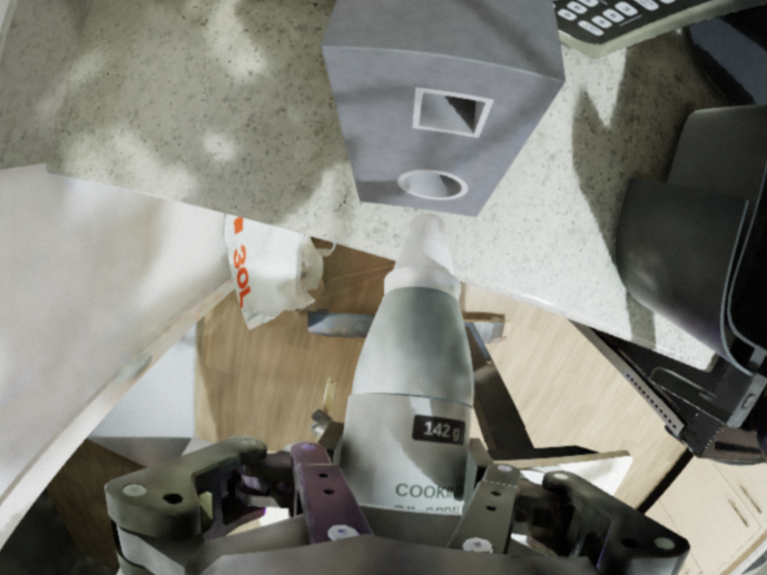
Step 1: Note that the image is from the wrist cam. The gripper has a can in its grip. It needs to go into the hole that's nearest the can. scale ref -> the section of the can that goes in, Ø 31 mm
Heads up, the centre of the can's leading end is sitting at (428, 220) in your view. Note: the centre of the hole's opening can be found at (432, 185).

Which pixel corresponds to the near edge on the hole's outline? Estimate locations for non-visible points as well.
(434, 173)

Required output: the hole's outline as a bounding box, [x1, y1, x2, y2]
[403, 172, 461, 197]

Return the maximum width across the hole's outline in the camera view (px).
58

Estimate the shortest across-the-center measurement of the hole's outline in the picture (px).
24

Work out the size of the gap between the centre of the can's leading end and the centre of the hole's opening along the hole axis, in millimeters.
24.5

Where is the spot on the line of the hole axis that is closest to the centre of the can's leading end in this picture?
(428, 226)

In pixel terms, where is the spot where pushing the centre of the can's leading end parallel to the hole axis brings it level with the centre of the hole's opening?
(433, 179)

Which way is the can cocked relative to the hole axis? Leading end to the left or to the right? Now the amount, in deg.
1.4° left

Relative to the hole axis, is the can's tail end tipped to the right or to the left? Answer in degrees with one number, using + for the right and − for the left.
1.4

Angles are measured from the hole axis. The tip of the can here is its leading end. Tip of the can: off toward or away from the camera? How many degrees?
Away, 17.1°

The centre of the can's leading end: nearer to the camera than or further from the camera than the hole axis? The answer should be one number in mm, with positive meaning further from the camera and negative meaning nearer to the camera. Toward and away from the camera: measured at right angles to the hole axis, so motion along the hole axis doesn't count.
-8.9

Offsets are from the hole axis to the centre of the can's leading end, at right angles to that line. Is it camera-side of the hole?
Yes.

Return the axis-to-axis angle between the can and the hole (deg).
17.2

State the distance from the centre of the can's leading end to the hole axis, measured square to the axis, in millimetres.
8.9
